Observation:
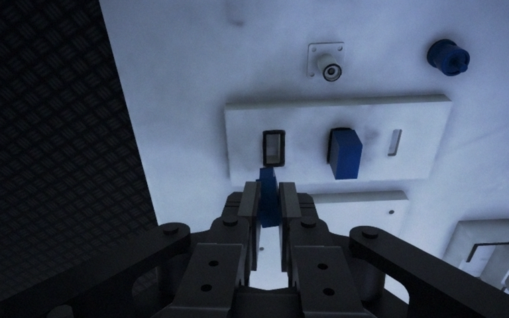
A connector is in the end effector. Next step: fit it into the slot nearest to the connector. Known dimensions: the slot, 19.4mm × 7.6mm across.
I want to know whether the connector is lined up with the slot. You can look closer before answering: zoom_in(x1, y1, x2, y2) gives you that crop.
zoom_in(200, 110, 330, 240)
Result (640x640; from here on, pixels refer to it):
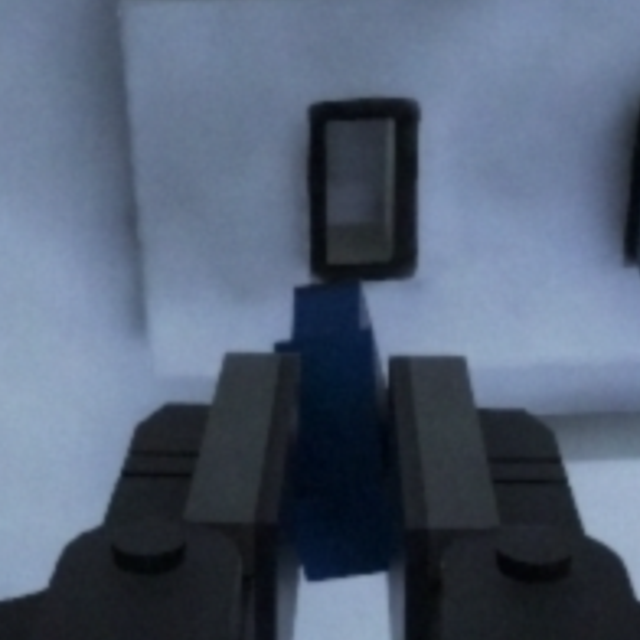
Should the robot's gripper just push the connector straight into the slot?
No. Swing the connector's tail end 4° right, pivoting on its leading end. Roll it 11° clockwise, as seen from its tail end. Move the connector 3.6 mm right and 2.6 mm towards the camera. Then guide it straight in.
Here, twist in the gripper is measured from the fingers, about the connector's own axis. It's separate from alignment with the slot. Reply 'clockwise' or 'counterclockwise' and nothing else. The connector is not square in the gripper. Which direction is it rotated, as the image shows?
counterclockwise
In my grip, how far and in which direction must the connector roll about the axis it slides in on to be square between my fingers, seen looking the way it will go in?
12° clockwise
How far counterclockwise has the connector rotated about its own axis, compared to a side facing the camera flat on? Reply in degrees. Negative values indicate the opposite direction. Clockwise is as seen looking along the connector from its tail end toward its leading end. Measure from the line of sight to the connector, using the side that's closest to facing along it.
12
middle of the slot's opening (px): (360, 195)
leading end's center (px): (345, 355)
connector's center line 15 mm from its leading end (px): (344, 454)
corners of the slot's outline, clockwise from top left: (324, 121), (396, 118), (393, 265), (326, 268)
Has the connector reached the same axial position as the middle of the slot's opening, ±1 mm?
no
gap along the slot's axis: 24.1 mm
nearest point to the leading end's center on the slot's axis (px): (379, 330)
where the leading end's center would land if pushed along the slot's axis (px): (330, 218)
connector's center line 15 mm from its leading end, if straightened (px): (357, 457)
